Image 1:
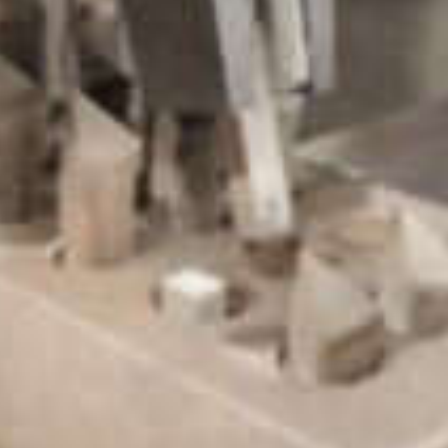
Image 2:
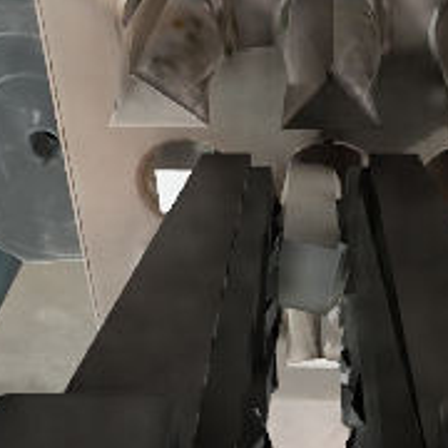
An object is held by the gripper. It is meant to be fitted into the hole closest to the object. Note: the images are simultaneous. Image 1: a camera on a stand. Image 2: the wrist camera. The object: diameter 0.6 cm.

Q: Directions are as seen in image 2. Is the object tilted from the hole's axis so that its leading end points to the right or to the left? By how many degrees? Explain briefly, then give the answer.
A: Leading end at [310, 187]
20 mm back along its center line: [309, 249]
If it were straight, that would be at [305, 304]
The difference has a component of 3.5 px to the right
At about 10.71 px/mm, that's 3.5 / 10.71 = 0.3 mm
Its rear end leans asin(0.3 / 20) = 1° that way, so its leading end points to the left
Final answer: Left, 1°

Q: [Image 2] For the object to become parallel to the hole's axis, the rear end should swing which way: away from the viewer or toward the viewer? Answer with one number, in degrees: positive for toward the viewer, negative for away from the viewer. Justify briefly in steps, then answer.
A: If it were straight, the object would be seen about 34° from end-on
It's seen about 17° from end-on
Its rear end leans 34 - 17 = 17° toward the viewer, so its leading end points away from the viewer
Final answer: -17

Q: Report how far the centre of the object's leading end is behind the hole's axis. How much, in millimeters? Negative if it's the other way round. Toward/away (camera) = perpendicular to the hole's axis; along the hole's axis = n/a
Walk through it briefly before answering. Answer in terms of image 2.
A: Image 2: leading end at [310, 187], hole at [327, 186]
Image 1: leading end at [268, 234], hole at [290, 259]
Let g be the gap along the axis, d the offset away from image 2's camera, and s the offset to the right in image 2
s ≈ -2.1 mm
In image 2 it looks 0.0 mm out along the axis: 0.56 g + 0.83 d + 0.02 s = 0.0
In image 1 it looks 3.2 mm out along the axis: 0.92 g - 0.26 d + 0.31 s = 3.2
Solving: g = 3.5 mm, d = -2.3 mm
Final answer: -2.3

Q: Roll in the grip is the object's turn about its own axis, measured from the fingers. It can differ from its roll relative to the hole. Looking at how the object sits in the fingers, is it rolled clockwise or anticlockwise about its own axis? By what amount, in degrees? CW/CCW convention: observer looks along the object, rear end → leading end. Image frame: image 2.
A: Clockwise, 13°

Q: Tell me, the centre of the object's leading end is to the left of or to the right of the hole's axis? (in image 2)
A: Left

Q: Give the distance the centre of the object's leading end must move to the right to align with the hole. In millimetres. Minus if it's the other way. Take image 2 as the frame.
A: 2.1

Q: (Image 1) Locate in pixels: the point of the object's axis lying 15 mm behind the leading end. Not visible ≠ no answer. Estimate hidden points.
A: [248, 120]

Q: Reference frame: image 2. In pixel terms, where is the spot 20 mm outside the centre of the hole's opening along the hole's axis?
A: [327, 297]

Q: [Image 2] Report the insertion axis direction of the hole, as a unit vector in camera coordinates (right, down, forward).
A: [0.01, -0.54, 0.84]

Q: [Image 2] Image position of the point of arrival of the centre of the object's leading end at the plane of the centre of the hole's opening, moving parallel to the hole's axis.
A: [310, 170]

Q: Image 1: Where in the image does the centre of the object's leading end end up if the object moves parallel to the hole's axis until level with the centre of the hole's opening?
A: [267, 259]
